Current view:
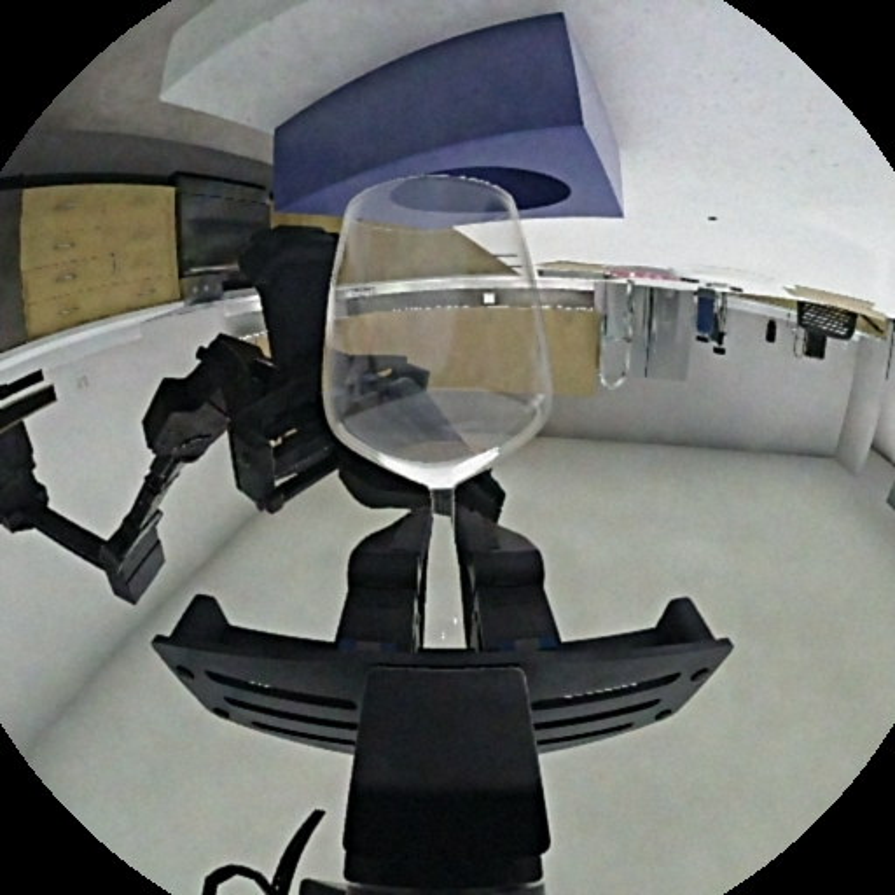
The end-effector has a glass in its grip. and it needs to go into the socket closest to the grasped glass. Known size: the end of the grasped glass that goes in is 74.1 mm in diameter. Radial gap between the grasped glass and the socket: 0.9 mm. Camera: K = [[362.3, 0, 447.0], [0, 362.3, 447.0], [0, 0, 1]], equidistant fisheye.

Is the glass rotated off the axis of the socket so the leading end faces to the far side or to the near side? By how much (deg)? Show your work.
If it were straight, the glass would be seen about 76° from end-on
It's seen about 70° from end-on
Its back end leans 76 - 70 = 6° to the near side, so its leading end points to the far side
=> far side, 6°
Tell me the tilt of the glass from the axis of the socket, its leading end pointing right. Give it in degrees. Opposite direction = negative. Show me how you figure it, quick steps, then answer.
Leading end at (429, 207)
50 mm back along its center line: (435, 333)
If it were straight, that would be at (436, 332)
The difference has a component of 0.4 px right
At about 2.61 px/mm, that's 0.4 / 2.61 = 0.2 mm
Its back end leans asin(0.2 / 50) = 0° that way
=> 0
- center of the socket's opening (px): (480, 194)
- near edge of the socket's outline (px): (486, 166)
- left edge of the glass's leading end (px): (349, 217)
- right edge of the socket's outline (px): (567, 198)
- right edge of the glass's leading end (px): (513, 205)
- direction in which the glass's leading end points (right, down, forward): [-0.05, -0.95, -0.31]
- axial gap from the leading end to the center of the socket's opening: 9.2 mm
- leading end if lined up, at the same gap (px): (481, 214)
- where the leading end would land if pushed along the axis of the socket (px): (428, 185)
